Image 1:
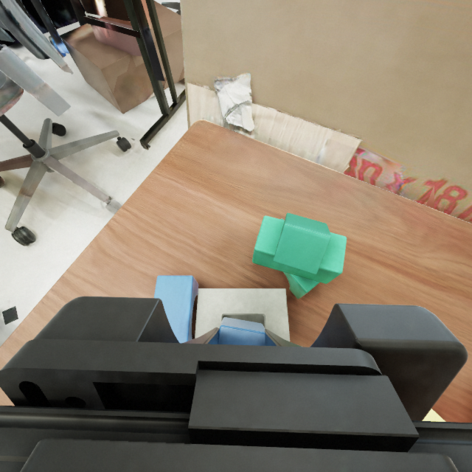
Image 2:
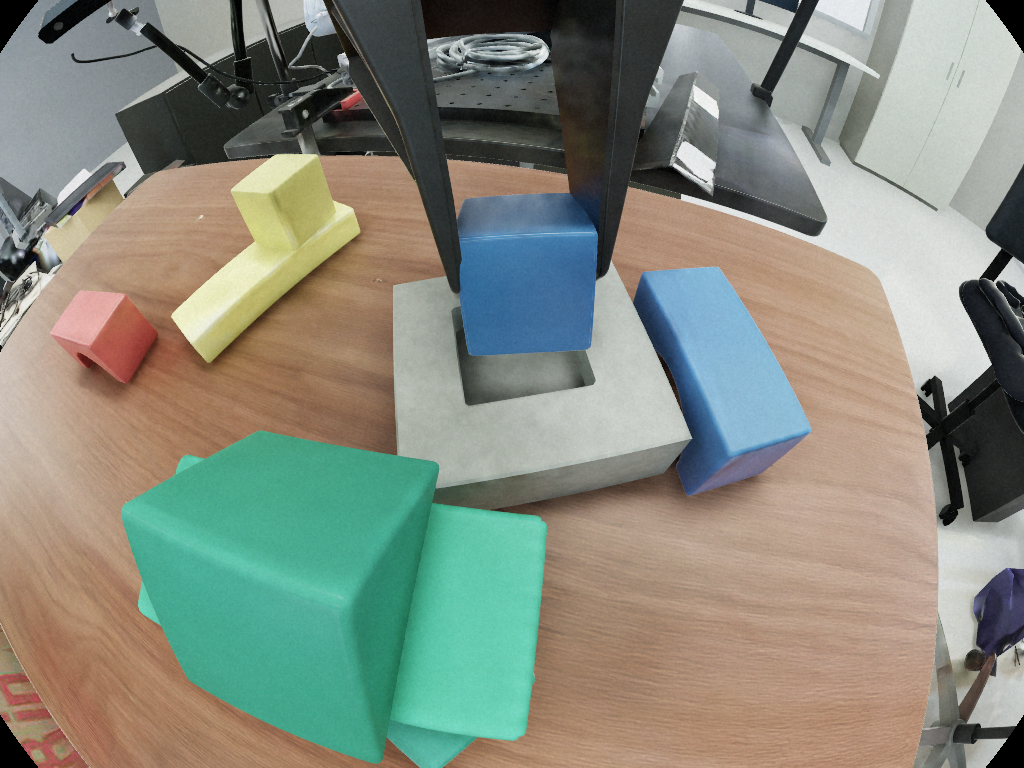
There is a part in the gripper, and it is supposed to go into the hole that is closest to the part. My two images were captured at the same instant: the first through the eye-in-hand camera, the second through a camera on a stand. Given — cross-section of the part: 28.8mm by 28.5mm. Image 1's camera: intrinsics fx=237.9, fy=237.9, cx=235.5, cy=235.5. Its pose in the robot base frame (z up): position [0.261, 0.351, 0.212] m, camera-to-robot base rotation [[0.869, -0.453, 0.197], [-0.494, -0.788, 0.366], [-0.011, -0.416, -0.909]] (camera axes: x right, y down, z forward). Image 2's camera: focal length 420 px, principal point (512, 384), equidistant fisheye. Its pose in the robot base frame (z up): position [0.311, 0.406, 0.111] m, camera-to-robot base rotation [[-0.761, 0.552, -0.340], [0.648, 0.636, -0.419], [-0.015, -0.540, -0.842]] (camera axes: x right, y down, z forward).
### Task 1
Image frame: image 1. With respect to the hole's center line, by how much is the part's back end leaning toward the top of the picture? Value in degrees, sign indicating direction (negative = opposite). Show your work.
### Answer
Lower end at (240, 340)
10 mm back along its center line: (240, 344)
If it were straight, that would be at (240, 340)
The difference has a component of 4.3 px toward the bottom of the picture
At about 1.65 px/mm, that's 4.3 / 1.65 = 2.6 mm
Its back end leans asin(2.6 / 10) = 15° that way, so its lower end points toward the top of the picture
Answer: -15
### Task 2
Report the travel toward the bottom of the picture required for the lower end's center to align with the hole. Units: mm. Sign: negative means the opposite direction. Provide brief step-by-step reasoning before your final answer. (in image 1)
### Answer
Lower end at (240, 340), hole at (243, 337)
Gap along the axis ≈ 5.5 mm
Pushed straight in, it lands at (240, 340)
Its miss has a component of 3.8 px toward the bottom of the picture
Scale that way ≈ 1.5 px/mm
Offset = 3.8 / 1.5 = 2.5 mm
Answer: -2.5
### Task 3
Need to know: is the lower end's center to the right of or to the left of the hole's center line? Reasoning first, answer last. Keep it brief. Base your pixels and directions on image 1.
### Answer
Lower end at (240, 340), hole at (243, 337)
Gap along the axis ≈ 5.5 mm
Pushed straight in, it lands at (240, 340)
Its miss has a component of 3.7 px left
Scale that way ≈ 1.38 px/mm
Offset = 3.7 / 1.38 = 2.7 mm
Answer: Left
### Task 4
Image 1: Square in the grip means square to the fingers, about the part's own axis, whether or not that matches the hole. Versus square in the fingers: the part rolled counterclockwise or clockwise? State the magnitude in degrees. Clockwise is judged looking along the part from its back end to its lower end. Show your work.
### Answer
Across its lower end, its midline runs from (219, 337) to (260, 344)
Square in the fingers, that would run from (219, 340) to (260, 341)
So it's rolled about 8° clockwise
Answer: Clockwise, 8°
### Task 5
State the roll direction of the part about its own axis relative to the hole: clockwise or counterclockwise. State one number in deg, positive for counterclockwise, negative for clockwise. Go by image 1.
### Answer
-9
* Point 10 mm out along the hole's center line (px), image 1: (243, 336)
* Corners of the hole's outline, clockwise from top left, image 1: (221, 313), (265, 313), (267, 362), (220, 362)
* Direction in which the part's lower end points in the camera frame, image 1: [0.02, 0.16, 0.99]
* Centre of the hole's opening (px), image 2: (519, 342)
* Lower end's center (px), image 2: (527, 320)
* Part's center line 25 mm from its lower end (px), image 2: (523, 229)
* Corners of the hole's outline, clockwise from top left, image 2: (450, 307), (564, 291), (597, 384), (464, 406)
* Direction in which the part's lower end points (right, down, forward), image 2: [0.06, 0.74, 0.67]
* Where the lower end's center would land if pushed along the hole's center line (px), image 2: (527, 334)
